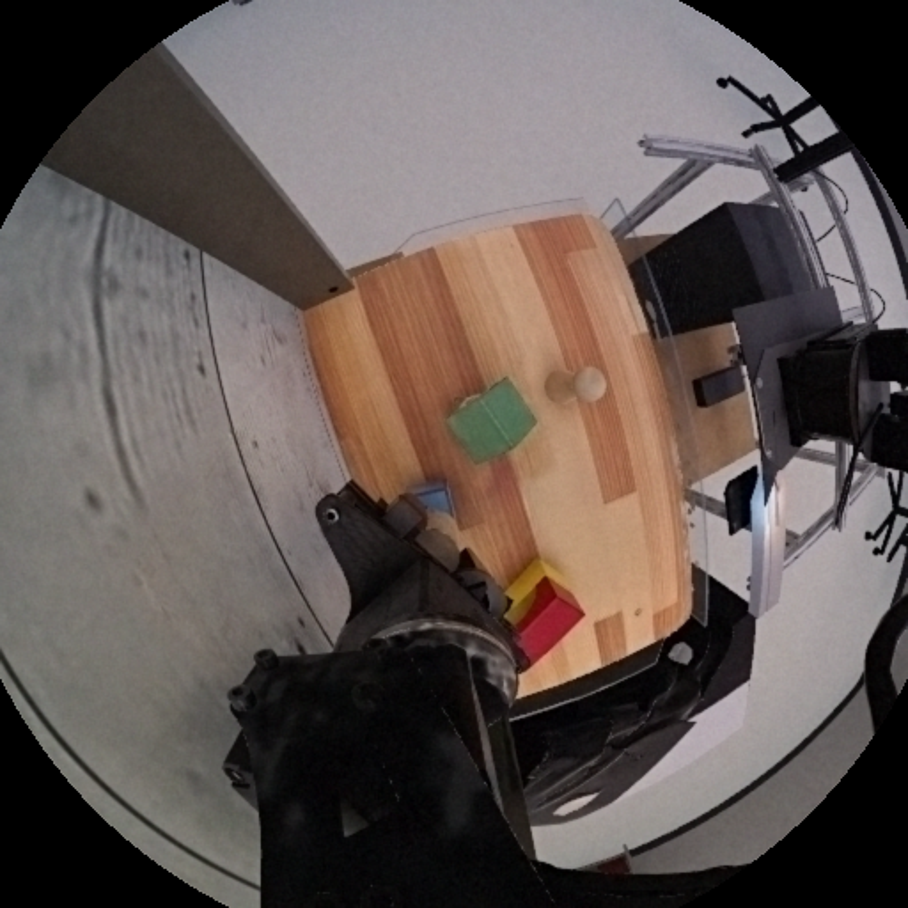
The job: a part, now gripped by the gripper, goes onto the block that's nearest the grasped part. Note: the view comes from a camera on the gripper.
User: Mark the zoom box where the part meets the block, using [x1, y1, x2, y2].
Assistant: [350, 440, 530, 620]
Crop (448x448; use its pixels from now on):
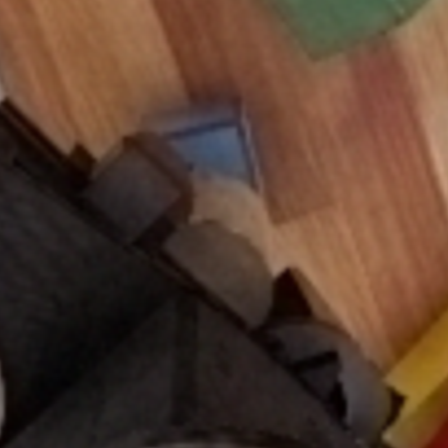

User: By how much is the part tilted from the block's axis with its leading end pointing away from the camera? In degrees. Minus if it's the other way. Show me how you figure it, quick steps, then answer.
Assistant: If it were straight, the part would be seen about 22° from end-on
It's seen about 23° from end-on
Its tail end leans 23 - 22 = 1° away from the camera, so its leading end points toward the camera
=> -1

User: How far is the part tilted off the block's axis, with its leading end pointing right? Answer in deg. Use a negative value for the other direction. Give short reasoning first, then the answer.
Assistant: Leading end at (204, 232)
20 mm back along its center line: (198, 270)
If it were straight, that would be at (201, 269)
The difference has a component of 2.7 px left
At about 5.09 px/mm, that's 2.7 / 5.09 = 0.5 mm
Its tail end leans asin(0.5 / 20) = 1° that way, so its leading end points right
=> 1

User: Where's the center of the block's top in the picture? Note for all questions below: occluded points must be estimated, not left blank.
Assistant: (199, 187)

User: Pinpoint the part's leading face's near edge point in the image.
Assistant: (210, 169)

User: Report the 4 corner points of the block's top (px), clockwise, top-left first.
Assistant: (127, 144), (240, 117), (269, 228), (159, 253)

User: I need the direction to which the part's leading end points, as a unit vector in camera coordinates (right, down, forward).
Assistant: [0.00, -0.16, 0.99]

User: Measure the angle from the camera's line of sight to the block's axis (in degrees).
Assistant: 19 degrees

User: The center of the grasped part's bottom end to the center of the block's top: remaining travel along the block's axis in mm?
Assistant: Unclear at this size: roughly 12 to 35 mm. A closer look would settle it.

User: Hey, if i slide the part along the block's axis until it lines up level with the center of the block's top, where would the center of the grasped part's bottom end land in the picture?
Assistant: (207, 189)
